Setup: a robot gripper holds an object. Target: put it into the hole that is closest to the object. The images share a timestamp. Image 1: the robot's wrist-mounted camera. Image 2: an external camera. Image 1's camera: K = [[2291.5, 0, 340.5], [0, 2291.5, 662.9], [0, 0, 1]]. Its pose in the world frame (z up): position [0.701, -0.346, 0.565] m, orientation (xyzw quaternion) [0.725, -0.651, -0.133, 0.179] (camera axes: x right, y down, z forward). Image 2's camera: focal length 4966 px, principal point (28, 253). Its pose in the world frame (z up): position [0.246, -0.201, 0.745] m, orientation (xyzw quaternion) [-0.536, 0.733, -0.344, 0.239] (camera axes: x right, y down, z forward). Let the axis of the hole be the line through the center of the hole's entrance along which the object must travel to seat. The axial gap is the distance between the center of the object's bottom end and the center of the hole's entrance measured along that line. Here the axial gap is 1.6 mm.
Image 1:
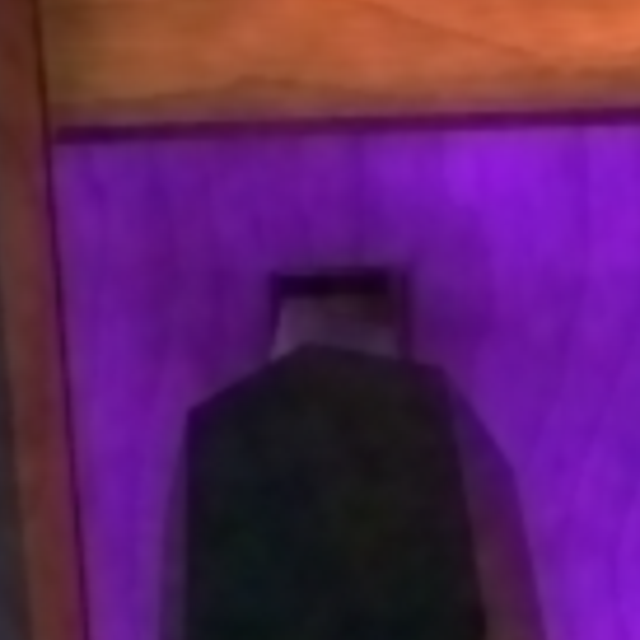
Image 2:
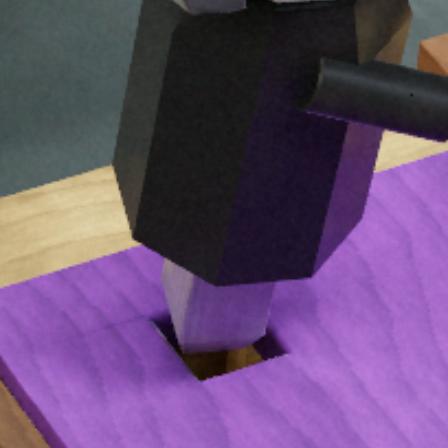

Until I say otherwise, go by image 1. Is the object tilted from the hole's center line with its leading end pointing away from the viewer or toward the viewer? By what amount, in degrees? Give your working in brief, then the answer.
If it were straight, the object would be seen about 18° from end-on
It's seen about 29° from end-on
Its tail end leans 29 - 18 = 11° away from the viewer, so its leading end points toward the viewer
Answer: Toward, 11°
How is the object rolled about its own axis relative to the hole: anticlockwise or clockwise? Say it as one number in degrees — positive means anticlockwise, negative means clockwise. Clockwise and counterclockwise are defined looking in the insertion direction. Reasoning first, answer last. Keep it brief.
Across its leading end, its midline runs from (279, 337) to (369, 354)
Matched to the hole, that would run from (278, 347) to (371, 344)
So it's rolled about 14° clockwise
Answer: -14
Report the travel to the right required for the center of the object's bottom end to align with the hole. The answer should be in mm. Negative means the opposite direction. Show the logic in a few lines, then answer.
Leading end at (324, 346), hole at (343, 337)
Gap along the axis ≈ 1.6 mm
Pushed straight in, it lands at (324, 340)
Its miss has a component of 19.5 px to the left
Scale that way ≈ 11.36 px/mm
Offset = 19.5 / 11.36 = 1.7 mm
Answer: 1.7
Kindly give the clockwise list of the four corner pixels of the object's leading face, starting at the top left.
(289, 296), (380, 314), (359, 393), (269, 377)
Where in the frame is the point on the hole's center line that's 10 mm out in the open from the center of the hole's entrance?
(348, 374)
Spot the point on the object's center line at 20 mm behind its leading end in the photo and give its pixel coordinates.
(334, 467)
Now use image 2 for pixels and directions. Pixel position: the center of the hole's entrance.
(219, 333)
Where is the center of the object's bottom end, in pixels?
(207, 328)
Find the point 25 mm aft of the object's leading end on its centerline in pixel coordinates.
(237, 187)
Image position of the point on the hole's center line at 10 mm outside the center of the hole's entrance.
(223, 266)
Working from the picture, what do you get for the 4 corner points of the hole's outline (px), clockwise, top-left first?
(150, 316), (240, 288), (289, 349), (197, 378)
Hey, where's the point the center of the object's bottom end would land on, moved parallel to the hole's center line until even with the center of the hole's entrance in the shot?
(207, 338)
